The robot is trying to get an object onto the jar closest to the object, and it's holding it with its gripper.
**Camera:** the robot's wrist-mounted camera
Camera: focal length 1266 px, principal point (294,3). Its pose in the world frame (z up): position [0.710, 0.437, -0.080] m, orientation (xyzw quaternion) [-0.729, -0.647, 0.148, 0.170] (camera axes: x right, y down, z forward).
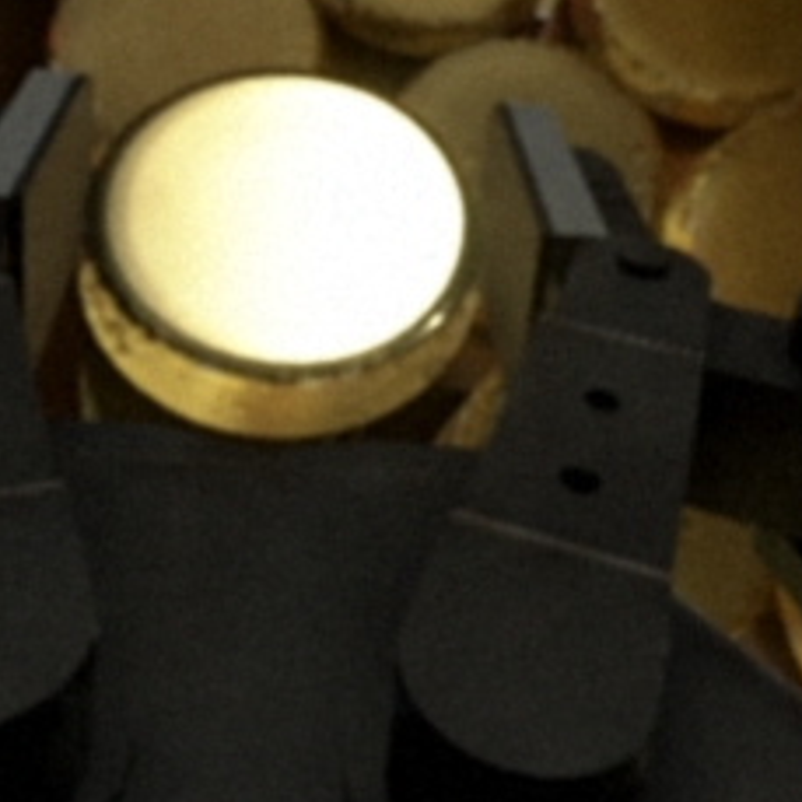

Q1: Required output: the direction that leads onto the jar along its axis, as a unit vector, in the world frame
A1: [0.00, 0.00, -1.00]
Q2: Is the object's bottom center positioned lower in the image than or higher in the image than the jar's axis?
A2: higher
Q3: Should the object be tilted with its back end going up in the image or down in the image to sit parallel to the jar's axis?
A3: down
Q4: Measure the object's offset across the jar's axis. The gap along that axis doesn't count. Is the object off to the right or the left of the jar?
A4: It's off to the right.
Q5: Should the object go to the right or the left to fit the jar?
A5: It should go to the left.
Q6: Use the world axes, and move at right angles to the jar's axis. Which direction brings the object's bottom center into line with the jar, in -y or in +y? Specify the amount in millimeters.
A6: 10 mm -y
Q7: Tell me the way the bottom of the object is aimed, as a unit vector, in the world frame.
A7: [0.35, -0.09, -0.93]
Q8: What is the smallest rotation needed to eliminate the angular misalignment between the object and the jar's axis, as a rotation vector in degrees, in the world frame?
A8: [5, 21, 0]
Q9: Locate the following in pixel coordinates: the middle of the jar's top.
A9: (221,346)
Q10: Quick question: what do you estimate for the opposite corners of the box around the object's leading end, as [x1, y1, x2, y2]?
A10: [80, 110, 476, 440]
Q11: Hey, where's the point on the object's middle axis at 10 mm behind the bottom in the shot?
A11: (283,208)
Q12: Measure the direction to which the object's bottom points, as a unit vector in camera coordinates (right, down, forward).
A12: [-0.05, 0.73, 0.68]
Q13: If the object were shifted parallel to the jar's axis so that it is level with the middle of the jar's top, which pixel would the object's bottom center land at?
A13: (281,327)
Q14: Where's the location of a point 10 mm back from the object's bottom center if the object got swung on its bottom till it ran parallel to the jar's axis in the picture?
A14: (279,235)
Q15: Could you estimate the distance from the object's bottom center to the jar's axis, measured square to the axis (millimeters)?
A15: 10
